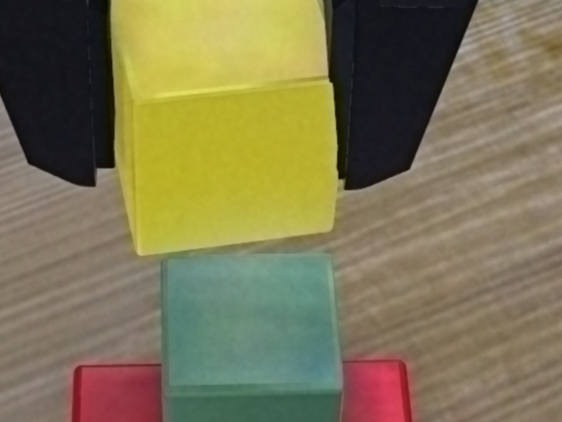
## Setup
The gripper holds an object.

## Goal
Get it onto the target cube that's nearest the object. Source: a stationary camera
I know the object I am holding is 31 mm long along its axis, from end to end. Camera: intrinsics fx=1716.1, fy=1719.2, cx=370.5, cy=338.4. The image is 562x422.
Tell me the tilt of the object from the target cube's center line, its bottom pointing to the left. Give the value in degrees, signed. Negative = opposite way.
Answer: 1
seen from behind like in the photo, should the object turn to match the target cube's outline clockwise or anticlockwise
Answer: clockwise
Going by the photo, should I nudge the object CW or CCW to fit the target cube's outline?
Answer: Nudge it 9° CW.
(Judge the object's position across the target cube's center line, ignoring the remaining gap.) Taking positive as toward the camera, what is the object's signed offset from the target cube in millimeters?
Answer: -0.9 mm
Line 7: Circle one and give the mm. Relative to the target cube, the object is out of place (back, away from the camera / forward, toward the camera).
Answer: Back, away from the camera, 0.9 mm
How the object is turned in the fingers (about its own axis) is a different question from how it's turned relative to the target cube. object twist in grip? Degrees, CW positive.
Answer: -10°
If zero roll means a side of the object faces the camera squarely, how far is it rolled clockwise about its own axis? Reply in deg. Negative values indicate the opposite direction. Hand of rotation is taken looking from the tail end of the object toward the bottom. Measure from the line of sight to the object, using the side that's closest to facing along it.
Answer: -12
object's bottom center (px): (217, 173)
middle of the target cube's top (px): (250, 318)
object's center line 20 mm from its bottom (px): (219, 73)
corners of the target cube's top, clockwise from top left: (160, 251), (333, 248), (345, 389), (161, 394)
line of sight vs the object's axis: 43°
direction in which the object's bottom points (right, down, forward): [-0.09, 0.61, 0.79]
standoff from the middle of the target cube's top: 33.4 mm
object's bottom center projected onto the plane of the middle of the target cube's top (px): (217, 314)
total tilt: 1°
